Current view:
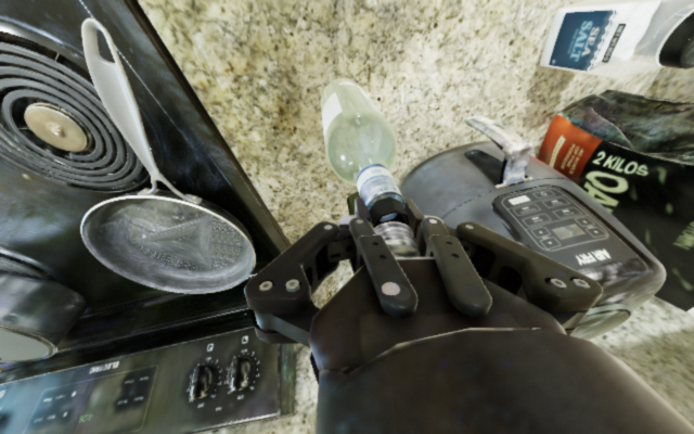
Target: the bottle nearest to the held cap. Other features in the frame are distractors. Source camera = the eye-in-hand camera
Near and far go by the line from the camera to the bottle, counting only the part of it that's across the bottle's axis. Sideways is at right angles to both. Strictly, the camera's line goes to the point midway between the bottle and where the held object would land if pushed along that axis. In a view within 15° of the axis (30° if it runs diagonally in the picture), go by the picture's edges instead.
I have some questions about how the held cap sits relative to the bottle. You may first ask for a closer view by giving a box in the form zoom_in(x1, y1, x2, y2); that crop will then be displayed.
zoom_in(340, 170, 450, 280)
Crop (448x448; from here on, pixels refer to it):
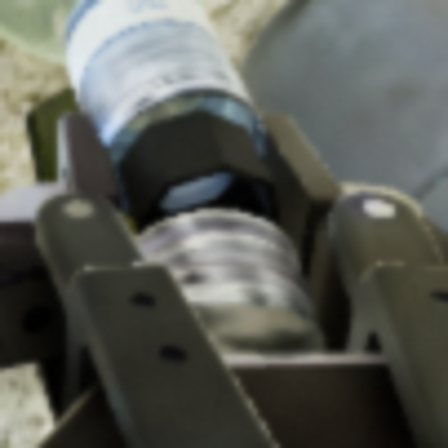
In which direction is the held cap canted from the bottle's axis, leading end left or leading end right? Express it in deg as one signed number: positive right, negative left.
6
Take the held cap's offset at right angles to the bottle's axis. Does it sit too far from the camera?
Yes.
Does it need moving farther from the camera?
No.
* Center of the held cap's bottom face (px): (202, 276)
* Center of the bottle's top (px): (208, 223)
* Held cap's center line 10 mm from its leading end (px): (213, 325)
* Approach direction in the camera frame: [-0.12, -0.65, 0.75]
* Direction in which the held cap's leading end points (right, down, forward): [-0.01, -0.66, 0.75]
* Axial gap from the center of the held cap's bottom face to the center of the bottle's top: 0.0065 m
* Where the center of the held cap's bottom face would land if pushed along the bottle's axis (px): (191, 247)
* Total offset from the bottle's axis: 0.0056 m
